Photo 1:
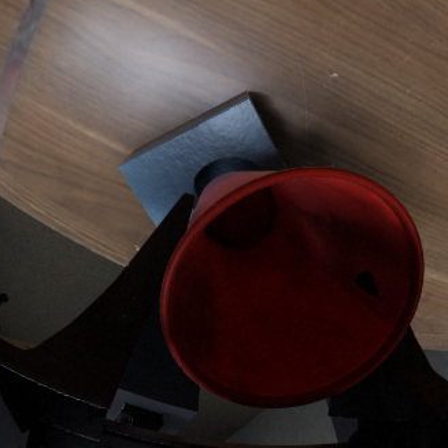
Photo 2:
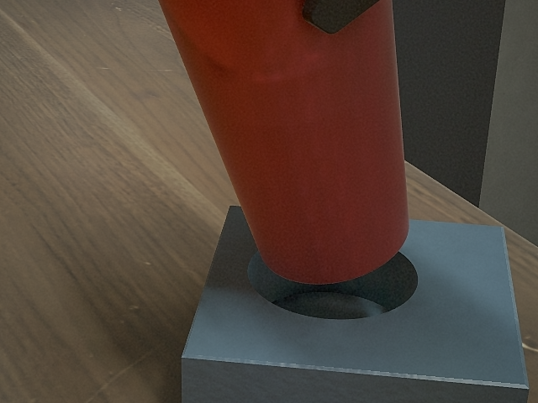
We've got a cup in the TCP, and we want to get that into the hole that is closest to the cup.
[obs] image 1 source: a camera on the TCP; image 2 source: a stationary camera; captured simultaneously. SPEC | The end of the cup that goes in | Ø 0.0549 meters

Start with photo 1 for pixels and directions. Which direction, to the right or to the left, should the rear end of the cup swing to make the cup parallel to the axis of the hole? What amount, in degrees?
Left, 7.0°
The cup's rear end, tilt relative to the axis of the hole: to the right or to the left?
Right
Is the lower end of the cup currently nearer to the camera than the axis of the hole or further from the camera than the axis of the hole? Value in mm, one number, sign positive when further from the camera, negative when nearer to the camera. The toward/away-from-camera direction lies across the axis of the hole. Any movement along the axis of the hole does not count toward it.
4.2
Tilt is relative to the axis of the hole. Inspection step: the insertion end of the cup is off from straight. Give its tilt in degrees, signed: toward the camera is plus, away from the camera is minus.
-15.0°
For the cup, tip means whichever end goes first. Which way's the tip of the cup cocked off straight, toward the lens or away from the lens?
Away
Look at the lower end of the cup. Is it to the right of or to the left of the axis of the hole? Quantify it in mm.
Right, 2.7 mm
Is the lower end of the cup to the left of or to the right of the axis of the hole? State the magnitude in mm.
Right, 2.7 mm
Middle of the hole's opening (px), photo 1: (232, 196)
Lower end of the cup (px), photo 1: (236, 209)
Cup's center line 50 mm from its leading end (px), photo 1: (250, 228)
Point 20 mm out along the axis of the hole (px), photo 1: (232, 209)
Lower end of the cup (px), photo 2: (333, 234)
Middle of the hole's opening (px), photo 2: (332, 272)
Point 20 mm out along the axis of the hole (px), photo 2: (335, 220)
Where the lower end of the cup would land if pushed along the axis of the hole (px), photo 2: (331, 264)
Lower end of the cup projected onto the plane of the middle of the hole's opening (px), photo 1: (236, 202)
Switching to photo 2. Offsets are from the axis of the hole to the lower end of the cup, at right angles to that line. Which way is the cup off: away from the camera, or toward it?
away
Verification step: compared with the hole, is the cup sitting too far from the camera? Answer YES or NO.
YES
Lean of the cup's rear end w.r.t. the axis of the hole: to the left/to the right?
Left
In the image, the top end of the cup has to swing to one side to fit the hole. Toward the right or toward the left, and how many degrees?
Toward the right, 13.2°
